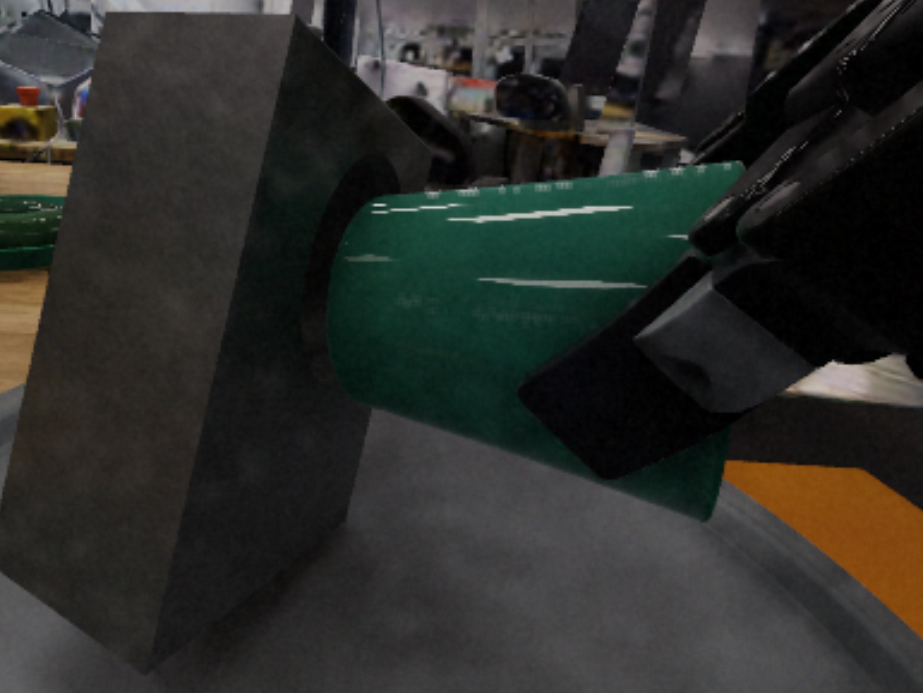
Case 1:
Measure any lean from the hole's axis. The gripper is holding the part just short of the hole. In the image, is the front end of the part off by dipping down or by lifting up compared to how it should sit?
down
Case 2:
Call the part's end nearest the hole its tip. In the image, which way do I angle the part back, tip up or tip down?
Tip up
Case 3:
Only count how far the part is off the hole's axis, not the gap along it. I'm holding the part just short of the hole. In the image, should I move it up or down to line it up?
up
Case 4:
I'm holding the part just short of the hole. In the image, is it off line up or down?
down
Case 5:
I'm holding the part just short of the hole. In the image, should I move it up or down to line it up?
up
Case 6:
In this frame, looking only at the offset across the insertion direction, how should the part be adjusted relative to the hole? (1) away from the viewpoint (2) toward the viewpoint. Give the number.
2
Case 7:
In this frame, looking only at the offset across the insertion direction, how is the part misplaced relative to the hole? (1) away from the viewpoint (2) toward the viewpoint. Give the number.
1
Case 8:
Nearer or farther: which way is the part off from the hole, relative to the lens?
Farther
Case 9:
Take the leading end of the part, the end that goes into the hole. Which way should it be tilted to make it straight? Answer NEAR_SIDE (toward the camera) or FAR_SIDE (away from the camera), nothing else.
NEAR_SIDE
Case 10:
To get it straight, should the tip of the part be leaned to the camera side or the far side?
Lean it 4° to the camera side.
